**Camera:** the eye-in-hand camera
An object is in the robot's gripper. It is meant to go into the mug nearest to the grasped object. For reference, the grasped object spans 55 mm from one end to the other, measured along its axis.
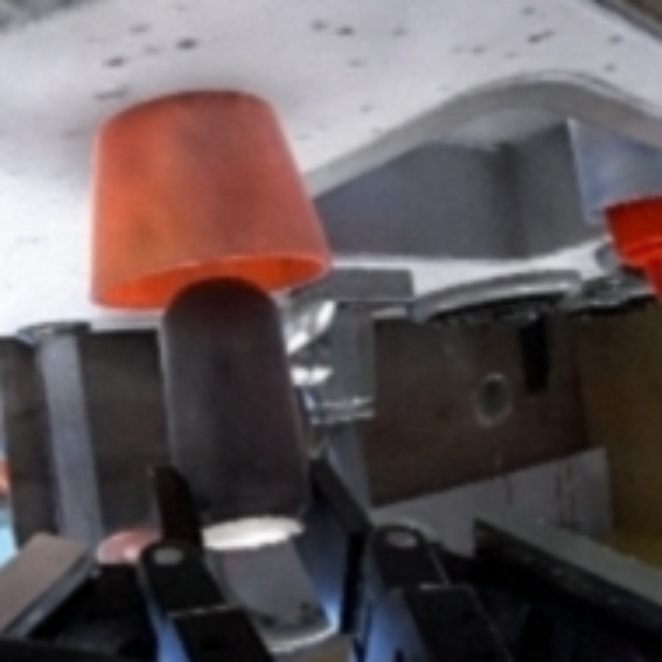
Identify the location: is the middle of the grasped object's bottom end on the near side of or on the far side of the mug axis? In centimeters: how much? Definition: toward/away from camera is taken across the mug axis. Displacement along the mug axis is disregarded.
Unclear from this view: somewhere between 0.40 cm to the near side and 1.50 cm to the far side. A closer look or another angle would help.

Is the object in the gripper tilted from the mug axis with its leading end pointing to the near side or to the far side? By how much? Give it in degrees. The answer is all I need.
far side, 22°

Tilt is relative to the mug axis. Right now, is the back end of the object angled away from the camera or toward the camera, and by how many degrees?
Toward the camera, 22 degrees

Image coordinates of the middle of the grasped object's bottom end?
[217, 305]

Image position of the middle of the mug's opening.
[212, 286]

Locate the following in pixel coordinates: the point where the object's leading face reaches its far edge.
[221, 331]

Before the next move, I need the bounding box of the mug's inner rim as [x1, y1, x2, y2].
[99, 256, 323, 309]

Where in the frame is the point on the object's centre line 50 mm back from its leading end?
[245, 513]

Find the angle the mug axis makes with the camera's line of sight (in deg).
79°

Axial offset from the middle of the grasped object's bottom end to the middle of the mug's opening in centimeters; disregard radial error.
0.46 cm

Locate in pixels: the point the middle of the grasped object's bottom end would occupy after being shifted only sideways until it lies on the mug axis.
[214, 305]

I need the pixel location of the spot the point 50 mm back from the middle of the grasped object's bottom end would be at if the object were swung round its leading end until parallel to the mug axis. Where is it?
[245, 520]

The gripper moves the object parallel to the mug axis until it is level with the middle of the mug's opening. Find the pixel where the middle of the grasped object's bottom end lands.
[214, 286]
